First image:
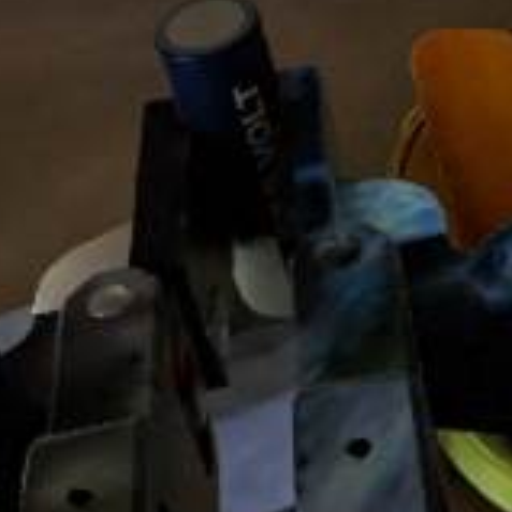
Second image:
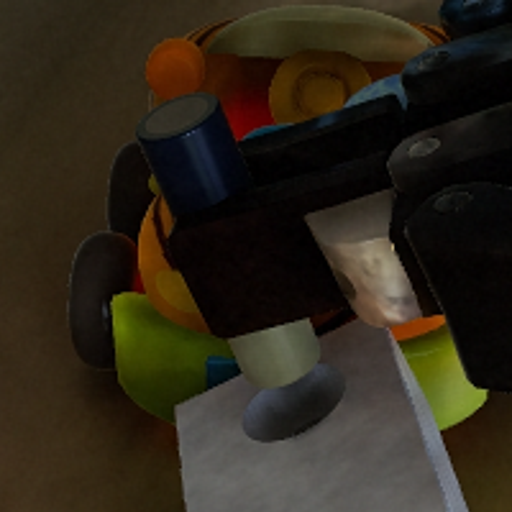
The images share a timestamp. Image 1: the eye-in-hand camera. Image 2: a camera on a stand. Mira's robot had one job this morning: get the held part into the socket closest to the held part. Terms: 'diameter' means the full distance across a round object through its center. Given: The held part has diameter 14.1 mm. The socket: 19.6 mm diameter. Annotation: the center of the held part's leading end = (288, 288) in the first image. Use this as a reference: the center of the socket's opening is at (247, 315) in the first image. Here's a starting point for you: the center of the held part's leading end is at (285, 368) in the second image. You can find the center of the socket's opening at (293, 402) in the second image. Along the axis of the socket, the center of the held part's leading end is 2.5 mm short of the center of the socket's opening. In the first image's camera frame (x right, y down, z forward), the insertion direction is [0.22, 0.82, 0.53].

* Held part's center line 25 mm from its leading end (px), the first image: (250, 168)
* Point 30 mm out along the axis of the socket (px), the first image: (200, 156)
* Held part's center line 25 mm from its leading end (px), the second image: (234, 250)
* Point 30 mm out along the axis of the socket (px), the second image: (212, 262)
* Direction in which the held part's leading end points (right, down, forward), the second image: [0.32, 0.73, 0.60]
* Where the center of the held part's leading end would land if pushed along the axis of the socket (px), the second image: (291, 379)
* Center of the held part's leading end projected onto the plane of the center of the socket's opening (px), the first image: (292, 300)
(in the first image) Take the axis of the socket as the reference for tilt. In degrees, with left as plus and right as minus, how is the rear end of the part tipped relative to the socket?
+1.8°
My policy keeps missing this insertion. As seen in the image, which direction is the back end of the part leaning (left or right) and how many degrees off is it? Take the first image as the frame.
Left, 1.8 degrees
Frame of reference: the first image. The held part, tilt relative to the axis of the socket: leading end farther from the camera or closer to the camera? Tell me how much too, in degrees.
6.4 degrees farther
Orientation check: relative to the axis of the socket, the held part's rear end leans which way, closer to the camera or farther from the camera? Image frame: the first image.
Closer
